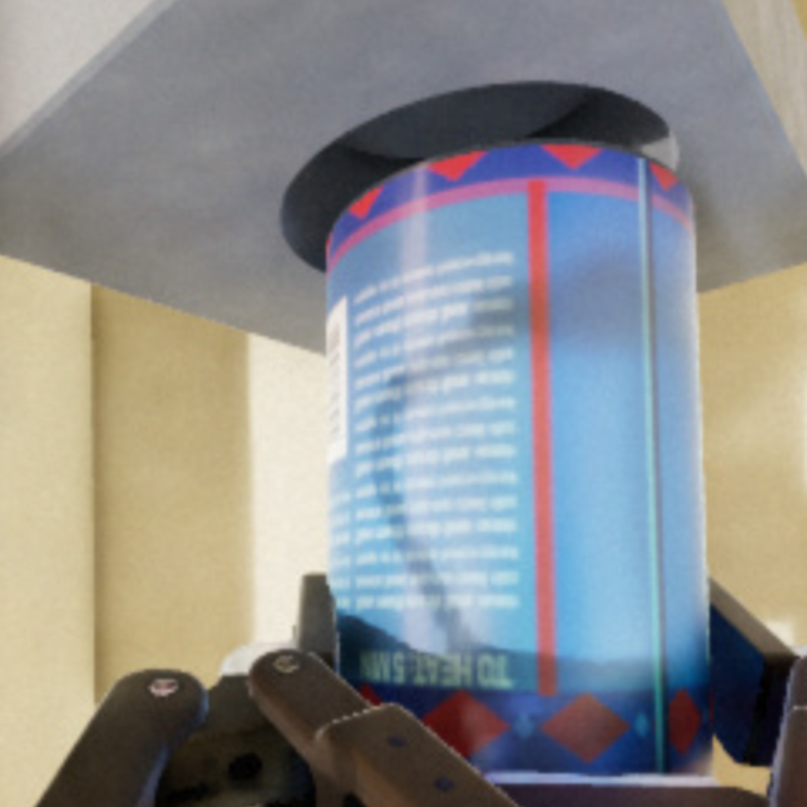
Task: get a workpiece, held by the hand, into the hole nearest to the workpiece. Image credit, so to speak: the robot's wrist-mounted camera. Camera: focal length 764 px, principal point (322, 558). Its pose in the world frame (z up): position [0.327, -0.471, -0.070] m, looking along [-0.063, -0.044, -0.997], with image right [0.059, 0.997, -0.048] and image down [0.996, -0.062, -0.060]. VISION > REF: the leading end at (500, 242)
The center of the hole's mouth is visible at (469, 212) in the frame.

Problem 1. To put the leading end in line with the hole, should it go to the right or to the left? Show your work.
Leading end at (500, 242), hole at (469, 212)
Gap along the axis ≈ 2.6 mm
Pushed straight in, it lands at (499, 230)
Its miss has a component of 28.7 px to the right
Scale that way ≈ 5.02 px/mm
Offset = 28.7 / 5.02 = 5.7 mm
So: Left
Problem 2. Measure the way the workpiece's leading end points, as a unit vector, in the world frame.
[-1.00, 0.06, -0.01]
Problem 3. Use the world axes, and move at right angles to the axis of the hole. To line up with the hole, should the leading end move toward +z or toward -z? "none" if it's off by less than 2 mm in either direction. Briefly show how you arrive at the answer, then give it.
Move to the right ≈ -5.7 mm, along [0.00, 0.98, 0.19]
Move away from the viewer ≈ -10.0 mm, along [0.00, 0.19, -0.98]
z: -5.7 × 0.19 + -10.0 × -0.98 = 8.7 mm
So: +z
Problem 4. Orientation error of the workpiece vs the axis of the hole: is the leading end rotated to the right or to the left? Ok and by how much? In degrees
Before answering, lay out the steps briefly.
Leading end at (500, 242)
50 mm back along its center line: (504, 476)
If it were straight, that would be at (518, 476)
The difference has a component of 13.6 px to the left
At about 4.99 px/mm, that's 13.6 / 4.99 = 2.7 mm
Its tail end leans asin(2.7 / 50) = 3° that way, so its leading end points to the right
So: 3° right
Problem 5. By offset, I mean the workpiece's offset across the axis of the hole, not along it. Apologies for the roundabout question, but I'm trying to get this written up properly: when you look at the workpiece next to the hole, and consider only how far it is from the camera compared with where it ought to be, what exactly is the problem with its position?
It's too far from the camera
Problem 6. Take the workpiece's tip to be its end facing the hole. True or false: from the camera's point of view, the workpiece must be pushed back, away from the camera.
False
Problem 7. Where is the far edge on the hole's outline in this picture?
(477, 286)
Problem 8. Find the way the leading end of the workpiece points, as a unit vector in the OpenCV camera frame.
[0.00, -1.00, 0.07]
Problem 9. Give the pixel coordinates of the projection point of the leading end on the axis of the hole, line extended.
(470, 224)
